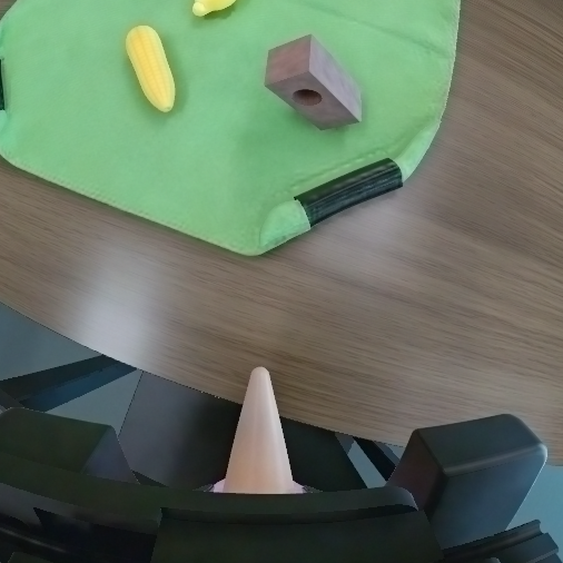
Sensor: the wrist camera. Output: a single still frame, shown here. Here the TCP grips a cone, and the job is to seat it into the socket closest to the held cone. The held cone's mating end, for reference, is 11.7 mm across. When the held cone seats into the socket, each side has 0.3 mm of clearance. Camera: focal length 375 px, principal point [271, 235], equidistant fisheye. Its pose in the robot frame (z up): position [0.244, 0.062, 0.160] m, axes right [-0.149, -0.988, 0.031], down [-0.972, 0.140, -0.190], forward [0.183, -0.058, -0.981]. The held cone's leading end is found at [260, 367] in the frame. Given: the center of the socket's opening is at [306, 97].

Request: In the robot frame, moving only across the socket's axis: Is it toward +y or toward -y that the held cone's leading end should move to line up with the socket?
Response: -y
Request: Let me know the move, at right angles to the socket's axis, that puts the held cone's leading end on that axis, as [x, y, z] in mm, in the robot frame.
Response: [-2.0, -7.9, -0.2]
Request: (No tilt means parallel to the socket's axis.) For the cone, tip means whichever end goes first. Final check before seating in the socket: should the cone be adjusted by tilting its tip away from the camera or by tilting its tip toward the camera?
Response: It should be adjusted by tilting its tip 6° away from the camera.
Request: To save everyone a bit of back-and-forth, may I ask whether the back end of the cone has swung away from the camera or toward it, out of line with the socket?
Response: Away
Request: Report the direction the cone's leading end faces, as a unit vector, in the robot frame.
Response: [0.98, -0.17, 0.10]
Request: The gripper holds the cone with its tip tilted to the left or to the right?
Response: The tip is tilted to the left.
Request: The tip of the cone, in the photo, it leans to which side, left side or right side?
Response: left
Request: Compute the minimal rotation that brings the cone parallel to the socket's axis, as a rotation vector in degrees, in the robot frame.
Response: [1, 6, -4]
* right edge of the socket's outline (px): [322, 99]
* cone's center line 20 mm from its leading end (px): [259, 419]
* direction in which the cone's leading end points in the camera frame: [0.02, -1.00, 0.09]
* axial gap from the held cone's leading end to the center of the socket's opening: 104.4 mm
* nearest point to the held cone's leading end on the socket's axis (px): [283, 369]
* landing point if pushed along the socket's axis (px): [286, 95]
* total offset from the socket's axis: 8.1 mm
